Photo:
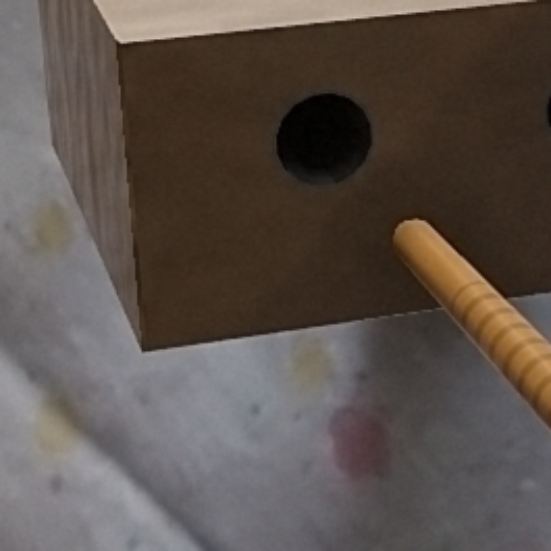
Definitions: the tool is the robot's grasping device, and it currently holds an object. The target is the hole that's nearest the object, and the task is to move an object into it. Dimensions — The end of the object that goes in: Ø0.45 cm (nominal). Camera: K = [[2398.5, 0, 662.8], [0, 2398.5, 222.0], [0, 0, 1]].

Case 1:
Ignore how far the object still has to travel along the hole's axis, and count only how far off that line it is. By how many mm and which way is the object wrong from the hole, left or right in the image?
3 mm right

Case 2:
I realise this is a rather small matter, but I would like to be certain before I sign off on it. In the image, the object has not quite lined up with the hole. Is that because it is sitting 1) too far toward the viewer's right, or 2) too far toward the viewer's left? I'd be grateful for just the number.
1

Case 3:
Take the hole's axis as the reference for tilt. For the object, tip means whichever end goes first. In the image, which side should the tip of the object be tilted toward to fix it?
Right

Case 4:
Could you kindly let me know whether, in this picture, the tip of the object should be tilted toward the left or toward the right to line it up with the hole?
The tip should be tilted toward the right.

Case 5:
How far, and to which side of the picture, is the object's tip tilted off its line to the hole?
6° to the left

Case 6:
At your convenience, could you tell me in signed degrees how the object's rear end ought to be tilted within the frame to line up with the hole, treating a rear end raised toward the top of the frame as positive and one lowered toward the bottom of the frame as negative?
+4°

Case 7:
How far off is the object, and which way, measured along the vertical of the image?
4 mm toward the bottom
